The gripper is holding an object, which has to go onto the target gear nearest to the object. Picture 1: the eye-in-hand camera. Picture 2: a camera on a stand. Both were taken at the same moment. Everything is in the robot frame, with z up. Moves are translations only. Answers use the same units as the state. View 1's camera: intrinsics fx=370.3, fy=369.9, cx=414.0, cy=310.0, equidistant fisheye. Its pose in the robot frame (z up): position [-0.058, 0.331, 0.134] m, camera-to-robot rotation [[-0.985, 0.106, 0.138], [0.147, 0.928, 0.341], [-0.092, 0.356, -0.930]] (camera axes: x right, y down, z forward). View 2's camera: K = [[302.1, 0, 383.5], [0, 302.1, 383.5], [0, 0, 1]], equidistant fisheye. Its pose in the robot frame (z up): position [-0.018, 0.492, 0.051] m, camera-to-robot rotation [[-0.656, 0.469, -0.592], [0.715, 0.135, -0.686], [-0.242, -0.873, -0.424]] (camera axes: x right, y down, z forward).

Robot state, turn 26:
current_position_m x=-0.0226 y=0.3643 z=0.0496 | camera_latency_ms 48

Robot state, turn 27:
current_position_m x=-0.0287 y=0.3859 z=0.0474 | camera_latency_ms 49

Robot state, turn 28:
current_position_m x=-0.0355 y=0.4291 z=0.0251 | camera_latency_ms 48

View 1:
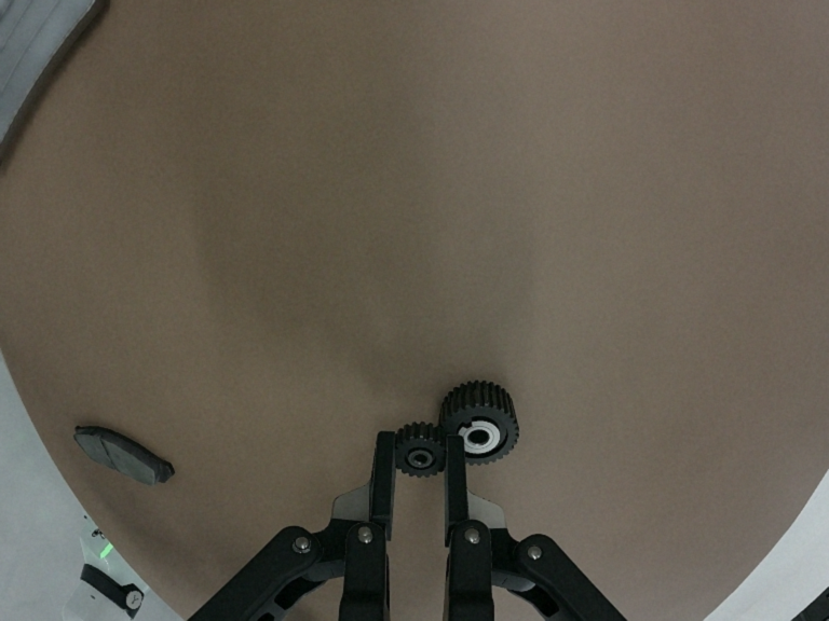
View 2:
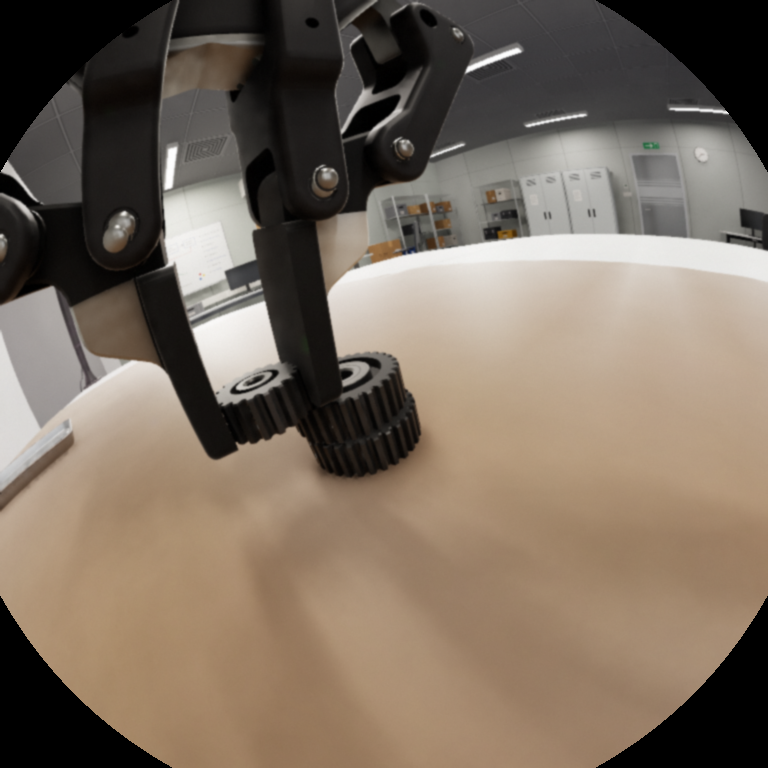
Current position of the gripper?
x=-0.0355 y=0.4291 z=0.0251
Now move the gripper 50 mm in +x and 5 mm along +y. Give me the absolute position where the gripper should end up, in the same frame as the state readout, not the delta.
x=0.0145 y=0.4341 z=0.0251
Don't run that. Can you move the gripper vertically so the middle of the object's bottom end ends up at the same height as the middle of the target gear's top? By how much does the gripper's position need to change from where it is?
x=0.0000 y=0.0000 z=-0.0004
